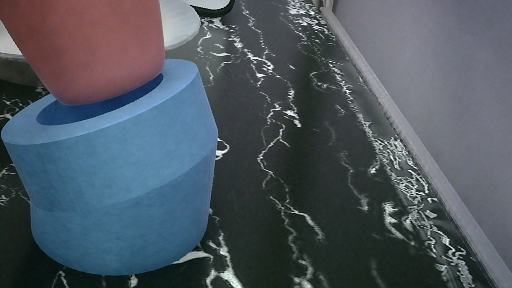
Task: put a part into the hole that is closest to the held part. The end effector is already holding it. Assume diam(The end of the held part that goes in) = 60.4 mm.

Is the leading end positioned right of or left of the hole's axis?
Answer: Right

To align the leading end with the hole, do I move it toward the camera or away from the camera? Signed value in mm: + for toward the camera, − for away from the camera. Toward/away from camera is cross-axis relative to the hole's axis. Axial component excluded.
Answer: 2

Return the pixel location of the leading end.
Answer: [113, 85]

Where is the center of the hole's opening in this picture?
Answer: [100, 96]

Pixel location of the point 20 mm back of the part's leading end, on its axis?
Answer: [97, 44]

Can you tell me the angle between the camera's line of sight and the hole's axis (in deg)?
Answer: 76

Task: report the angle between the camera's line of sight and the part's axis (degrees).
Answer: 76

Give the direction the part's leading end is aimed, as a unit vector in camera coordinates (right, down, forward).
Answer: [0.26, 0.88, 0.38]

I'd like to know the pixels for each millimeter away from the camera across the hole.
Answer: 0.5

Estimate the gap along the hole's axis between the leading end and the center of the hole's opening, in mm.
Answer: 2

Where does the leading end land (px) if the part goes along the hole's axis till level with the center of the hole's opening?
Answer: [114, 89]
